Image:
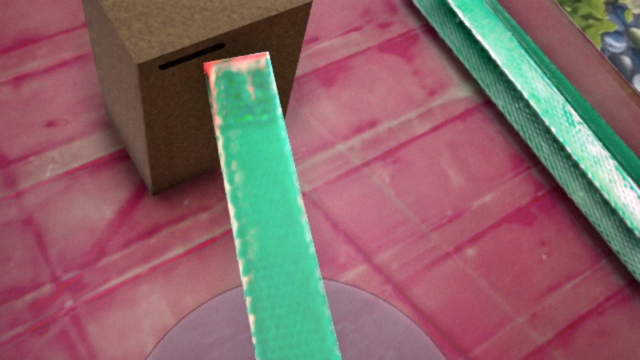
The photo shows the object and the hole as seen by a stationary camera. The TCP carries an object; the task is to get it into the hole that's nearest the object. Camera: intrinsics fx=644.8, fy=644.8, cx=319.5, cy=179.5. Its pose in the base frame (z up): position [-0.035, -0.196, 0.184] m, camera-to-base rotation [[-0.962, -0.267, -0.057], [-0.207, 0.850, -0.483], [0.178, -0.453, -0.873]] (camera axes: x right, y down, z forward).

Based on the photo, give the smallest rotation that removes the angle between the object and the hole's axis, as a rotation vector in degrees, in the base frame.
[-1, -1, 18]
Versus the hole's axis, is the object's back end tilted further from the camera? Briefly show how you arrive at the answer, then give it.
If it were straight, the object would be seen about 59° from end-on
It's seen about 52° from end-on
Its back end leans 59 - 52 = 7° nearer to the camera, so its leading end points further from the camera
Answer: No
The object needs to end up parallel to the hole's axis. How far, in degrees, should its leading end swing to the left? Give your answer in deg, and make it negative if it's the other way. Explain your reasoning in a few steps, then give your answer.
Leading end at [235, 58]
50 mm back along its center line: [284, 256]
If it were straight, that would be at [352, 234]
The difference has a component of 68.6 px to the left
At about 4.92 px/mm, that's 68.6 / 4.92 = 13.9 mm
Its back end leans asin(13.9 / 50) = 16° that way, so its leading end points to the right
Answer: 16
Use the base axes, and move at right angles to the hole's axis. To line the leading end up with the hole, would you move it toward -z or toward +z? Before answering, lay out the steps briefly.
Move to the right ≈ -8.2 mm, along [-0.66, -0.65, 0.37]
Move further from the camera ≈ -2.5 mm, along [-0.26, -0.26, -0.93]
z: -8.2 × 0.37 + -2.5 × -0.93 = -0.7 mm
Answer: -z
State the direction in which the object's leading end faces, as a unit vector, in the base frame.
[0.45, -0.89, -0.02]
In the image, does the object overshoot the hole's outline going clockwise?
No.
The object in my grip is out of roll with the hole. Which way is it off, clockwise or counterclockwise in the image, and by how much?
Counterclockwise, by 6°.
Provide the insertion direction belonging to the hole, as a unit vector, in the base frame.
[0.70, -0.71, 0.00]
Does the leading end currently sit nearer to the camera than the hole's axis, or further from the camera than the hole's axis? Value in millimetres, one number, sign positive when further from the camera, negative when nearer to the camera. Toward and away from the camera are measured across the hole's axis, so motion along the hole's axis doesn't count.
2.5
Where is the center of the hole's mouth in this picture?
[192, 56]
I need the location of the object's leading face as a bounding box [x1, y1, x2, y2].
[203, 51, 267, 64]
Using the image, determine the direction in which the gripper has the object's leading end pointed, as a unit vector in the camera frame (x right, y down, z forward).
[-0.25, -0.87, 0.43]
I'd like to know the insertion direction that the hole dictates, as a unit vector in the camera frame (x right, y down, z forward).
[-0.53, -0.79, 0.30]
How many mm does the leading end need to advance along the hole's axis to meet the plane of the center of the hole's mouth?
4.9 mm
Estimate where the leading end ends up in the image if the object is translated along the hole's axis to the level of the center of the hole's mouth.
[225, 42]
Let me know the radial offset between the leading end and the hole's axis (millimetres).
8.5
